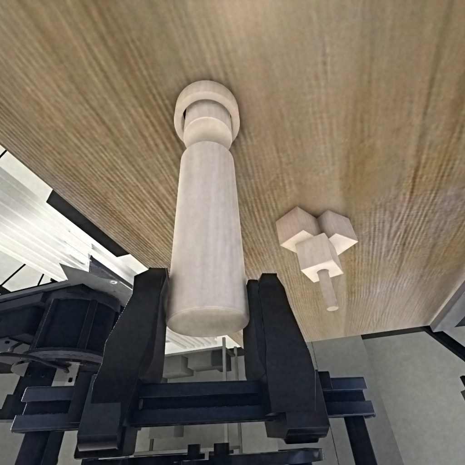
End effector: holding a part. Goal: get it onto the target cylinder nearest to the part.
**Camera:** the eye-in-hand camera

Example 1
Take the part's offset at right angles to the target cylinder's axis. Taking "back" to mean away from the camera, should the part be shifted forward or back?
forward
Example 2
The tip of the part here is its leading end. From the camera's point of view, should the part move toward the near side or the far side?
Toward the near side.
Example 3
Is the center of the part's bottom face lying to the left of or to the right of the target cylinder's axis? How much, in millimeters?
right, 0.1 mm
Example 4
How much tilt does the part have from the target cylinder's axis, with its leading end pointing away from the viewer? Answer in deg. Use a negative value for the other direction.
+0.6
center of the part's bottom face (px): [207, 164]
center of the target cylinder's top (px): [207, 140]
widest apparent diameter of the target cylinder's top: 49 px
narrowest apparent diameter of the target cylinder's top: 43 px
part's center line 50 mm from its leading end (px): [207, 234]
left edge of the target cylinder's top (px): [183, 139]
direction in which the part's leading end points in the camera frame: [-0.06, -0.78, 0.62]
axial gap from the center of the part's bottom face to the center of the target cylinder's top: 18.3 mm
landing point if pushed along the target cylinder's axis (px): [207, 145]
